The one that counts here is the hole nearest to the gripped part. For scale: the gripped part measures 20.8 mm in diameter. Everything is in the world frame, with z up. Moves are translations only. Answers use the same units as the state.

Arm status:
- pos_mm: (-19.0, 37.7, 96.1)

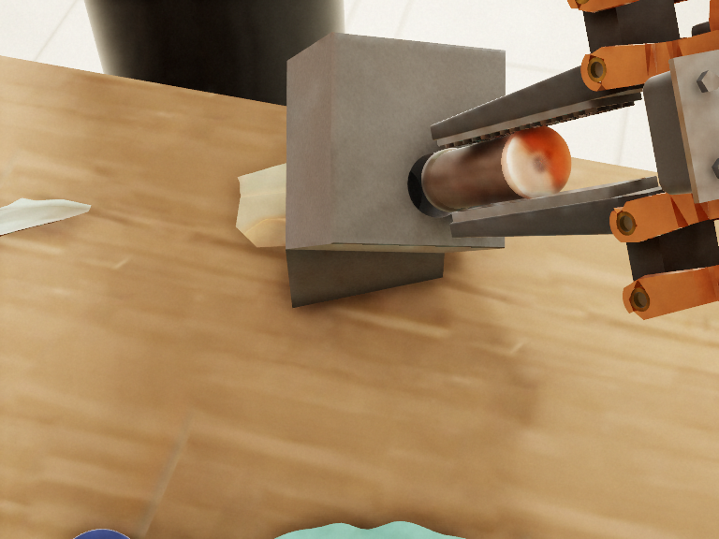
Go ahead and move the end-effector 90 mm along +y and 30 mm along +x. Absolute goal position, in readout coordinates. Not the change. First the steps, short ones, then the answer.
Now at (-19.0, 37.7, 96.1)
Move by (30.0, 90.0, 0.0)
x: -19.0 + 30.0 = 11.0
y: 37.7 + 90.0 = 127.7
z: 96.1 + 0.0 = 96.1
Final answer: (11.0, 127.7, 96.1)
